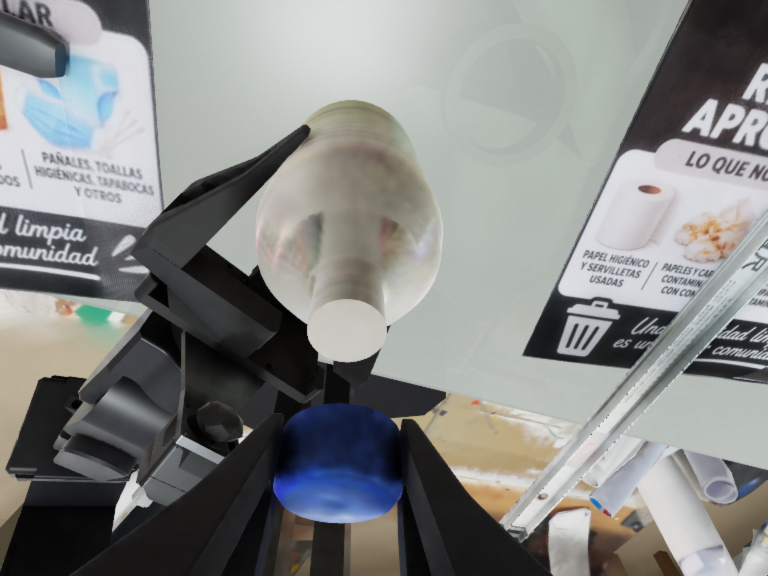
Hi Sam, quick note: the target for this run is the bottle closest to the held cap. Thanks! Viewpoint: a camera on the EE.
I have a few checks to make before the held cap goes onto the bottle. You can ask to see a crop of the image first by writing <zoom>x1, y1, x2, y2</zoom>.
<zoom>180, 210, 510, 540</zoom>
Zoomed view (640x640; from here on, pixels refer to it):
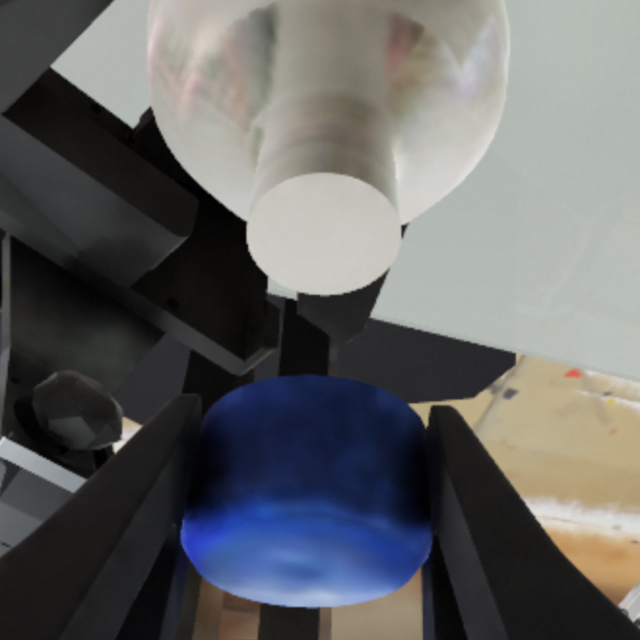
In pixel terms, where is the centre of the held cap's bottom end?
(314, 439)
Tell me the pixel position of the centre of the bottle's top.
(324, 237)
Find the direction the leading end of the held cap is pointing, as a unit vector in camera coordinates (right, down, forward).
[-0.01, -0.65, 0.76]
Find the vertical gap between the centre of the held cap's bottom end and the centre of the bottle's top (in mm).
34
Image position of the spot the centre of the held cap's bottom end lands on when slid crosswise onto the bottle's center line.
(317, 407)
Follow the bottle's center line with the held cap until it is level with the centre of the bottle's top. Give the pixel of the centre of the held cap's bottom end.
(321, 265)
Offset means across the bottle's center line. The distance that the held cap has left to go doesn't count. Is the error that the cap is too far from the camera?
Yes
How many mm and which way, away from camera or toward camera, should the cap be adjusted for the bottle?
6 mm toward the camera.
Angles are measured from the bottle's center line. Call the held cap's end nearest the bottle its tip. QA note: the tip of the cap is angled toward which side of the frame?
Right
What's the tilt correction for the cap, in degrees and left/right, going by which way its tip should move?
1.6° left
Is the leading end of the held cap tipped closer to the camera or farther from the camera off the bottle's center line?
Closer
